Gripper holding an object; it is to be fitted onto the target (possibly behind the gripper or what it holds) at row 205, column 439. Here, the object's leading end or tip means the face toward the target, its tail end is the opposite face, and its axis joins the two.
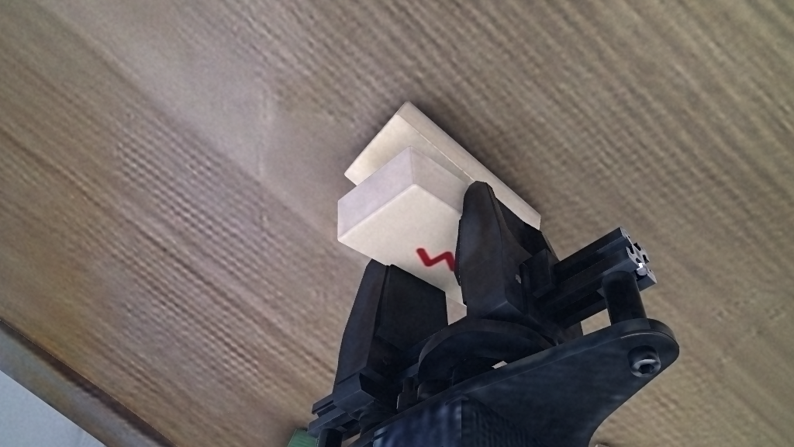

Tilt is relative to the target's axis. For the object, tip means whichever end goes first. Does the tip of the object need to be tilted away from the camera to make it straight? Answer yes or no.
yes

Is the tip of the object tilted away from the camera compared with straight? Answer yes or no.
no

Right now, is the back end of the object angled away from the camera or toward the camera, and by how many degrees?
Away from the camera, 15 degrees

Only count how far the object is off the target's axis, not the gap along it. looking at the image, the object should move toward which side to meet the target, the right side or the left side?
the left side

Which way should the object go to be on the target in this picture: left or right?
left

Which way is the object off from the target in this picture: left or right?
right

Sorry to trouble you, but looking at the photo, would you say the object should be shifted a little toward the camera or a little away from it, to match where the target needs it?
away

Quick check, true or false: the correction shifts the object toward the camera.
False

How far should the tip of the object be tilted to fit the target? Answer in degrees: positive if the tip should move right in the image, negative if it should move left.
+23°

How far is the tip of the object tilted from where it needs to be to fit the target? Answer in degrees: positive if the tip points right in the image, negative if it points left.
-23°

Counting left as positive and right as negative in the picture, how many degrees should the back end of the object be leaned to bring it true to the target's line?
23°

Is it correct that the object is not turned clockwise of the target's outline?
No

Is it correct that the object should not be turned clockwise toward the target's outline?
Yes
